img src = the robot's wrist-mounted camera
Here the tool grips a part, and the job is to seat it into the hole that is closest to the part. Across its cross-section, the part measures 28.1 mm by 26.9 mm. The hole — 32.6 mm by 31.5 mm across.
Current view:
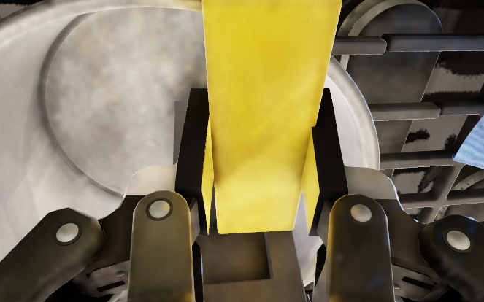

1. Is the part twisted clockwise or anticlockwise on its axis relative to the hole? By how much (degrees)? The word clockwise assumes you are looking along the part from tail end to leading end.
2° clockwise

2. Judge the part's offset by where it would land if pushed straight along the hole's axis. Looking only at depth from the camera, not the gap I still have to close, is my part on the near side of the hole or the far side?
It's on the far side.

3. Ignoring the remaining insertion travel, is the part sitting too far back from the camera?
Yes.

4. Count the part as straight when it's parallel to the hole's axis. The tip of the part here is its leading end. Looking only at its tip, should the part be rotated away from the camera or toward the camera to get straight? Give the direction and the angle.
Away from the camera, 5°

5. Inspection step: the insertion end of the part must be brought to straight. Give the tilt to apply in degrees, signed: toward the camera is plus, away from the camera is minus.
-5°

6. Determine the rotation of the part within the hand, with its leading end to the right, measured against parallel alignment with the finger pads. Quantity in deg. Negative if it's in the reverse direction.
-1

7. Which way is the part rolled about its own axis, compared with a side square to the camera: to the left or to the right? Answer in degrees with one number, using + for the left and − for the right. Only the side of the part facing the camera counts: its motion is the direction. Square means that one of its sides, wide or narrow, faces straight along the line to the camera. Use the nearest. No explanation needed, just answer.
-8

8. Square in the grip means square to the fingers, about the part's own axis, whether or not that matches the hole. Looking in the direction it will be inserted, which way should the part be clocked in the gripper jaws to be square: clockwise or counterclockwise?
Clockwise

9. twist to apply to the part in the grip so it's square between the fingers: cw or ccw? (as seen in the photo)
cw
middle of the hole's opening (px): (230, 245)
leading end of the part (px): (252, 204)
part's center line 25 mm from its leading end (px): (255, 159)
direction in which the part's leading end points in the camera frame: [-0.02, 0.67, 0.74]
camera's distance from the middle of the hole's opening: 15.4 cm
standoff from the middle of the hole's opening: 20.9 mm
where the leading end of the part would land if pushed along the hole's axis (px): (251, 229)
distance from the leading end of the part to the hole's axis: 11.8 mm
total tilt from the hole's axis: 5°
